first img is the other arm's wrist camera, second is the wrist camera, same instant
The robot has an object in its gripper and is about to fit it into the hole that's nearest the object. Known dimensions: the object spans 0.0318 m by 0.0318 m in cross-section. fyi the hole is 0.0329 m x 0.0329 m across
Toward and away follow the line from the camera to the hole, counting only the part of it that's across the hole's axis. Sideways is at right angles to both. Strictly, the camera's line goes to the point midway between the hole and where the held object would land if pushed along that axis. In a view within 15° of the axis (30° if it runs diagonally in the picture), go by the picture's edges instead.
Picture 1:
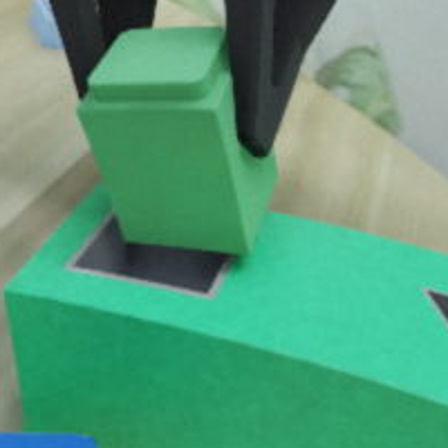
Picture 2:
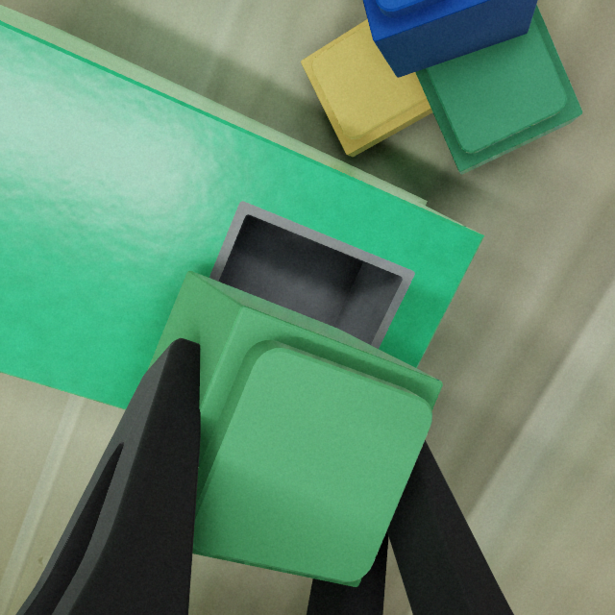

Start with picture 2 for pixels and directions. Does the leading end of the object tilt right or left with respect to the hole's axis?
Left

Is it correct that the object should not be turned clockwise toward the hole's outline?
Yes

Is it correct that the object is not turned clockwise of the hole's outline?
No

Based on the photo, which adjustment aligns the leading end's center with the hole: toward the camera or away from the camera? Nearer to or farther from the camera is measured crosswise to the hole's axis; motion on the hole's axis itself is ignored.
Toward

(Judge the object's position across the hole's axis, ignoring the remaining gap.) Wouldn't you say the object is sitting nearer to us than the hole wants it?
No

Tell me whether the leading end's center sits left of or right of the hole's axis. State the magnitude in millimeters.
Left, 13.3 mm

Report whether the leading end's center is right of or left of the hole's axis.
Left

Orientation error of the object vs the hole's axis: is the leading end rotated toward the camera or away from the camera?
Away

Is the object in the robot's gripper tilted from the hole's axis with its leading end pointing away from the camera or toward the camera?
Away

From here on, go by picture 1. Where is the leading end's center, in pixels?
(204, 209)

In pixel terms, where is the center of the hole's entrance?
(161, 245)

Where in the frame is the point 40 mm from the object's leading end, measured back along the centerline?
(162, 64)

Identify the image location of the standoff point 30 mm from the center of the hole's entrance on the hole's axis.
(152, 128)

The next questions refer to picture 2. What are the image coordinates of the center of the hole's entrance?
(293, 323)

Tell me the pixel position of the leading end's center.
(234, 378)

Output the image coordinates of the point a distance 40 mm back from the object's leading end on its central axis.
(309, 463)

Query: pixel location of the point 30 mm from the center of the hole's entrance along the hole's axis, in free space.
(320, 392)

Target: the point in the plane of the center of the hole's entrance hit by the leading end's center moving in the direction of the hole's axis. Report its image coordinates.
(233, 367)

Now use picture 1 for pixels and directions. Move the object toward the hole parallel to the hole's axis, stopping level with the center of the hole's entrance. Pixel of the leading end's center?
(204, 227)

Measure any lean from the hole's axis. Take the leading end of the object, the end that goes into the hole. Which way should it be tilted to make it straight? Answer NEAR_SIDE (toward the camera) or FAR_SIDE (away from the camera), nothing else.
NEAR_SIDE
